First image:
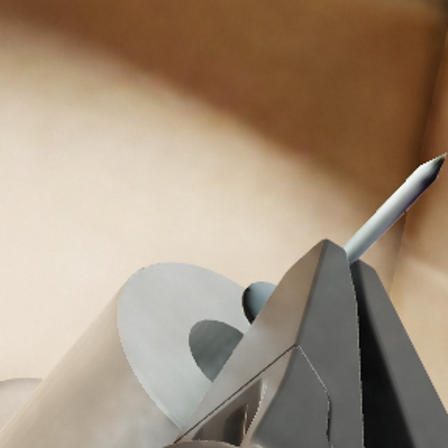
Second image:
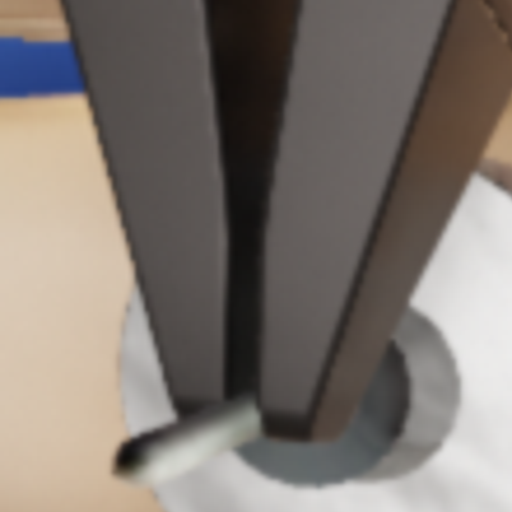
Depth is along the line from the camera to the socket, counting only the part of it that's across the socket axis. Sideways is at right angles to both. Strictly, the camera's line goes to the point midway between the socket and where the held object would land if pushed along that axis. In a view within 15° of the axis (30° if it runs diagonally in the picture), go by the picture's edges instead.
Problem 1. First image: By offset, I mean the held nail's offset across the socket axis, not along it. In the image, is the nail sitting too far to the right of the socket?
Yes
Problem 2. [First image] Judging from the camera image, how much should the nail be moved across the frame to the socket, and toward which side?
1.7 mm toward the left
